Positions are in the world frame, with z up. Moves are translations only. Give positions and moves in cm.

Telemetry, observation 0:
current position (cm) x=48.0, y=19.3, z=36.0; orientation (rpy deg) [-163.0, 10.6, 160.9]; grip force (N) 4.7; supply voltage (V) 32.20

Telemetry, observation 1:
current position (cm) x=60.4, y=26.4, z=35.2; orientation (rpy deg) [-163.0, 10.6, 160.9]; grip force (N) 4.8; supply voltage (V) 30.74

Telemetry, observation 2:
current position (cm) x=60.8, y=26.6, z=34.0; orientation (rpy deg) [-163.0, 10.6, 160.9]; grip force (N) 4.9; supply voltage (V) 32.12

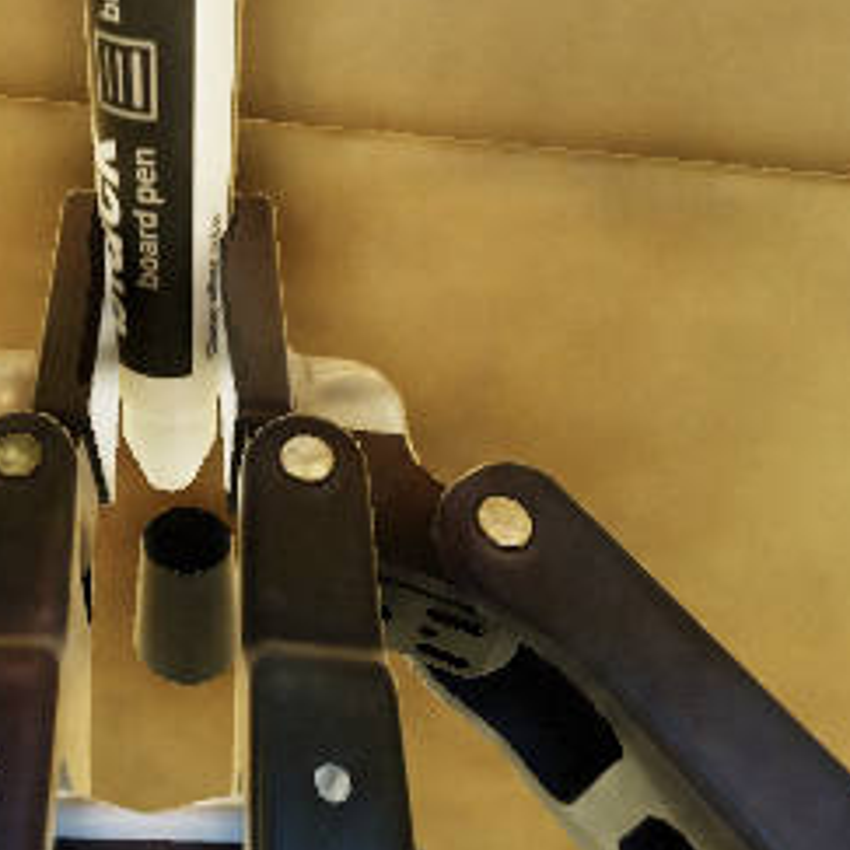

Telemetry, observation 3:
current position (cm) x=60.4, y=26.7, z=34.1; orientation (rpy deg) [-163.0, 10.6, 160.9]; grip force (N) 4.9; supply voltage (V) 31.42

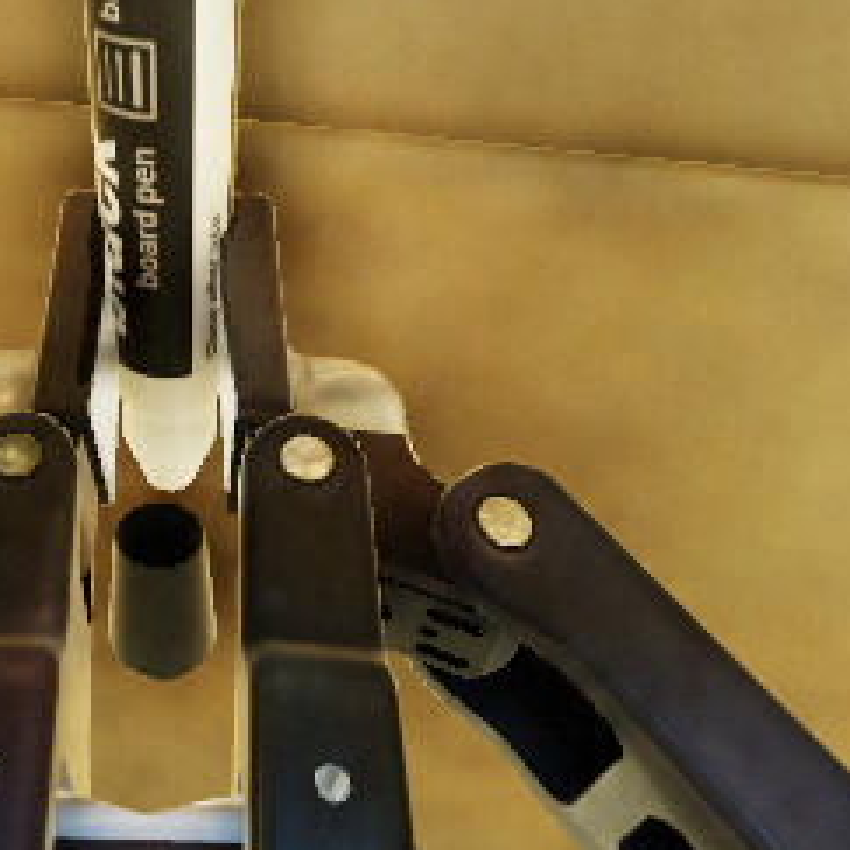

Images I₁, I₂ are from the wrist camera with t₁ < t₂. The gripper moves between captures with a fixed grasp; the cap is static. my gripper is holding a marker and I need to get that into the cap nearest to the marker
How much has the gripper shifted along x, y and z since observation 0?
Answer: x=12.4, y=7.4, z=-1.9
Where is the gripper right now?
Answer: x=60.4, y=26.7, z=34.1
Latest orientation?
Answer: [-163.0, 10.6, 160.9]
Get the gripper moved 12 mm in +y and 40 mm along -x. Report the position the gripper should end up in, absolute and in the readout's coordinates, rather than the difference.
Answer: x=56.4, y=27.9, z=34.1
